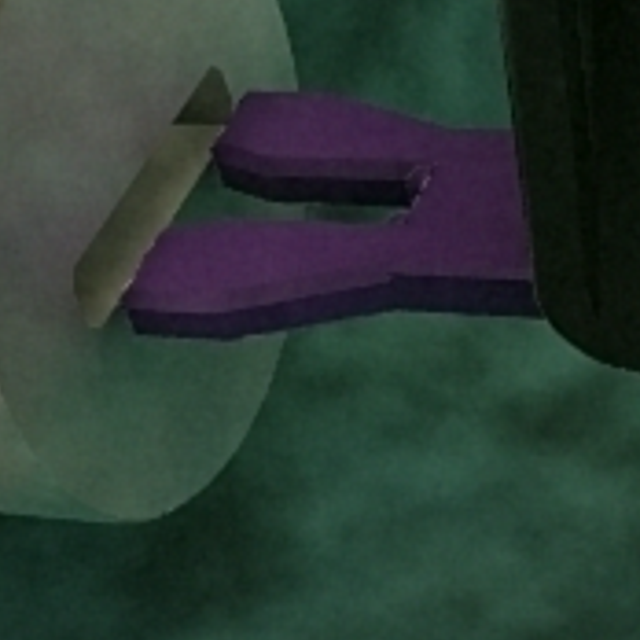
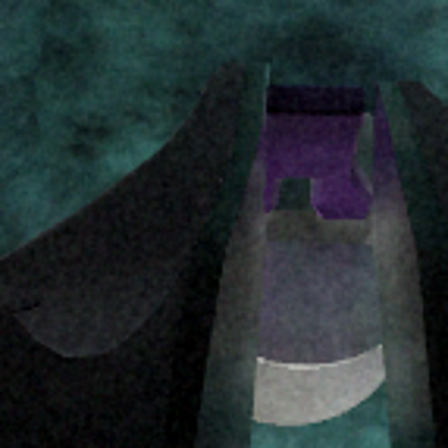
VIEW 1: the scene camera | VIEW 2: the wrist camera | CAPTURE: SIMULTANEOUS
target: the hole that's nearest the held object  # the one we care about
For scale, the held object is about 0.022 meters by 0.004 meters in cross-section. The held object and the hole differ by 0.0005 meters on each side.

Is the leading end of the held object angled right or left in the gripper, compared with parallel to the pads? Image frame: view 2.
Left

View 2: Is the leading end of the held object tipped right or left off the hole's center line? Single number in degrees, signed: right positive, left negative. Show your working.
Leading end at [292, 209]
30 mm back along its center line: [303, 122]
If it were straight, that would be at [306, 126]
The difference has a component of 3.4 px left
At about 8.08 px/mm, that's 3.4 / 8.08 = 0.4 mm
Its back end leans asin(0.4 / 30) = 1° that way, so its leading end points right
So: 1

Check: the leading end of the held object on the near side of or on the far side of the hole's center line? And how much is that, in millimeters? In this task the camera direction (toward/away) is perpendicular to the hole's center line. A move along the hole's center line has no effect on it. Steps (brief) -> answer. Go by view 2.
View 2: leading end at [292, 209], hole at [303, 226]
View 1: leading end at [186, 208], hole at [157, 192]
Let g be the gap along the axis, d the offset away from view 2's camera, and s the offset to the right in view 2
s ≈ -1.9 mm
In view 2 it looks 2.3 mm out along the axis: 0.34 g + 0.94 d + 0.01 s = 2.3
In view 1 it looks 1.8 mm out along the axis: 0.86 g + 0.25 d - 0.44 s = 1.8
Solving: g = 0.5 mm, d = 2.3 mm
So: 2.3 mm to the far side

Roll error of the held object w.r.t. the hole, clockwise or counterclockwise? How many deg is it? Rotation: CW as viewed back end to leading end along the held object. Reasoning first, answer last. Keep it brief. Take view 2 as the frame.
Across its leading end, its midline runs from [216, 207] to [368, 209]
Matched to the hole, that would run from [217, 206] to [368, 210]
So it's rolled about 1° counterclockwise
So: 1° counterclockwise
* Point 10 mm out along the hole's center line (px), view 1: [298, 196]
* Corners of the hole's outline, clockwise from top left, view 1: [217, 56], [237, 116], [93, 339], [67, 277]
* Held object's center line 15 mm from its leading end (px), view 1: [398, 216]
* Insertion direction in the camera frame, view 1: [-0.93, -0.06, 0.37]
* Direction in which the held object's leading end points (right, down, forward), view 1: [-0.93, -0.07, 0.35]
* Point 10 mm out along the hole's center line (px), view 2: [307, 202]
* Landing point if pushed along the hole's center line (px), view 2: [292, 210]
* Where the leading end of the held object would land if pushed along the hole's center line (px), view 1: [179, 208]

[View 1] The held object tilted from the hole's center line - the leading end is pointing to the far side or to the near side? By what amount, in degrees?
1° to the near side

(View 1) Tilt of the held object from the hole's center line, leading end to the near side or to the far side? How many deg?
1° to the near side
